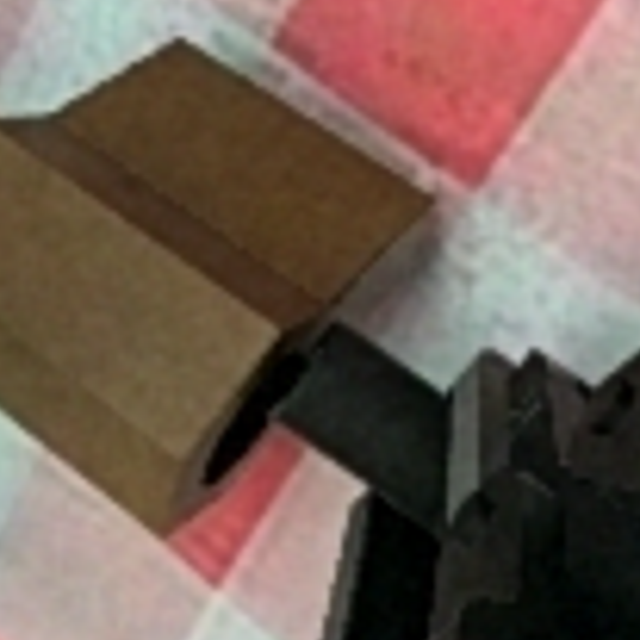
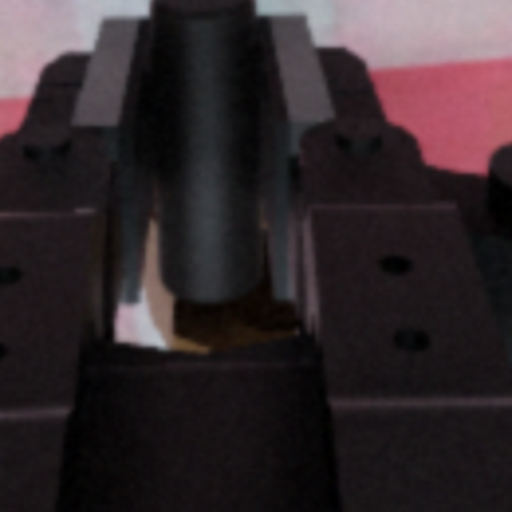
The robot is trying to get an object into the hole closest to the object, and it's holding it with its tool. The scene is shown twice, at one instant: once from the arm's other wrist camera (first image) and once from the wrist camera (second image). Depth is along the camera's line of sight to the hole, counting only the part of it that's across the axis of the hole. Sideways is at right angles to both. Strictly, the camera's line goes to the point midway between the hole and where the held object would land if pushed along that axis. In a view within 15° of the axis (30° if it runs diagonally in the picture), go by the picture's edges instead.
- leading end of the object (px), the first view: (304, 366)
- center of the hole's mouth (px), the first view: (253, 418)
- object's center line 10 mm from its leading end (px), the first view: (371, 414)
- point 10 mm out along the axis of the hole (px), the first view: (317, 466)
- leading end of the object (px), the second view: (210, 270)
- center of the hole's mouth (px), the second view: (282, 271)
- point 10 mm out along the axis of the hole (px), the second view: (274, 224)
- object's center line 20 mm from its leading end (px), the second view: (207, 146)
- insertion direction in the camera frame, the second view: [0.12, 0.81, 0.57]
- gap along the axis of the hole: 2.5 mm
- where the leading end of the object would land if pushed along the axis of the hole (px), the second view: (213, 281)
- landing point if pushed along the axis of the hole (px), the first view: (288, 355)
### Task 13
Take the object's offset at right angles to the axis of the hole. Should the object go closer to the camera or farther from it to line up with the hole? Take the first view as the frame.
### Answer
Farther
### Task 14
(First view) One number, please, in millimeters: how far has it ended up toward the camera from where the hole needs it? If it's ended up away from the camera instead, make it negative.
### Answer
+4.8 mm
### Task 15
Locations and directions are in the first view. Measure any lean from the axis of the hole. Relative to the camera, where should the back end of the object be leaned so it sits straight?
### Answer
Toward the camera
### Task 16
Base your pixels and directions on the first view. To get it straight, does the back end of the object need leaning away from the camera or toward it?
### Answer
Toward the camera
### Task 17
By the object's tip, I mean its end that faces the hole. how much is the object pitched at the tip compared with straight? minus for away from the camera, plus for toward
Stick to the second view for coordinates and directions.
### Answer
+14°
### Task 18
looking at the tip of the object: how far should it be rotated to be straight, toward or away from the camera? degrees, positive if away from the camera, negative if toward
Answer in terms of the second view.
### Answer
+14°
